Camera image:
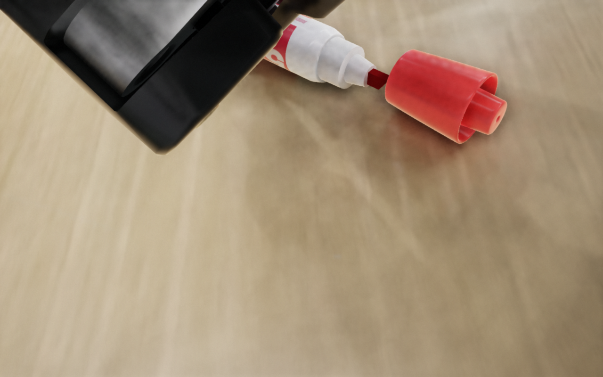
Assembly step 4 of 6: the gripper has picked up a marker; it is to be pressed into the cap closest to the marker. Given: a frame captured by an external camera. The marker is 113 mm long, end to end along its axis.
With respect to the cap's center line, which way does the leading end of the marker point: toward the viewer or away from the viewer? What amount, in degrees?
away, 1°
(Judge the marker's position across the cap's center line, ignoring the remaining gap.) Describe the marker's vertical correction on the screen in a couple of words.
Move it up
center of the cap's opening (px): (401, 76)
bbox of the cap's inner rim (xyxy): [386, 51, 416, 100]
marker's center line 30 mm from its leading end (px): (306, 45)
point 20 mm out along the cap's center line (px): (343, 51)
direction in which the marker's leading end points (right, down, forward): [0.76, 0.47, -0.44]
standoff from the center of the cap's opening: 3 mm
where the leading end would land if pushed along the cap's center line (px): (397, 86)
